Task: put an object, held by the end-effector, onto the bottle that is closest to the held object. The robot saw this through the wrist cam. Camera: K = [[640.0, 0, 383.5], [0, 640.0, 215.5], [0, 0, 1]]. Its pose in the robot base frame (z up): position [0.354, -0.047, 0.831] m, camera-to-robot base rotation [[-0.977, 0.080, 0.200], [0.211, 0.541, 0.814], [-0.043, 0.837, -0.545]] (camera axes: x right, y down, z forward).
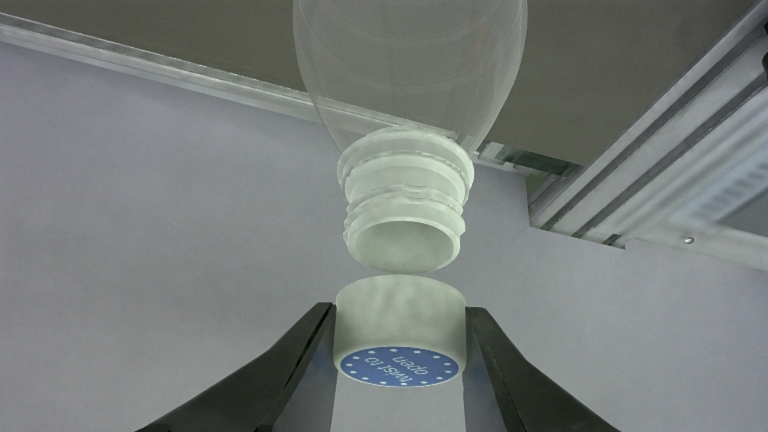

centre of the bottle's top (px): [403, 248]
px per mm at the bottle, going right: 4.5
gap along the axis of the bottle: 6.2 mm
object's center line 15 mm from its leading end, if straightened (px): [398, 365]
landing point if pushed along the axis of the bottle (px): [401, 280]
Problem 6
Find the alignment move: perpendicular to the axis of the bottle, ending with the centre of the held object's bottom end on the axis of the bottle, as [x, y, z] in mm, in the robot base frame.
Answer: [-3.2, -14.7, 0.0]
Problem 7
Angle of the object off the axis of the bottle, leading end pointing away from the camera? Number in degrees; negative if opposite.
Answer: -1
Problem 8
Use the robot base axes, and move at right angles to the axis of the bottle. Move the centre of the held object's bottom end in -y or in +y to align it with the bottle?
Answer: -y
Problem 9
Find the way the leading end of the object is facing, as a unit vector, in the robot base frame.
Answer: [0.00, -0.01, -1.00]
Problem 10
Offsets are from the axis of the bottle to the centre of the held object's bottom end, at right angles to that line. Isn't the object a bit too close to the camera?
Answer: No
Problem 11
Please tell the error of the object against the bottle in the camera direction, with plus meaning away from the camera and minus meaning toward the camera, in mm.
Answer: +15.0 mm
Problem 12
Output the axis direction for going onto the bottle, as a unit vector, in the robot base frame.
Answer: [0.00, 0.00, -1.00]
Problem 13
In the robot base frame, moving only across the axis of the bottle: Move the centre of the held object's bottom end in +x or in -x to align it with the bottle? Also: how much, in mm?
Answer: -x, 3.2 mm
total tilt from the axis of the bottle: 1°
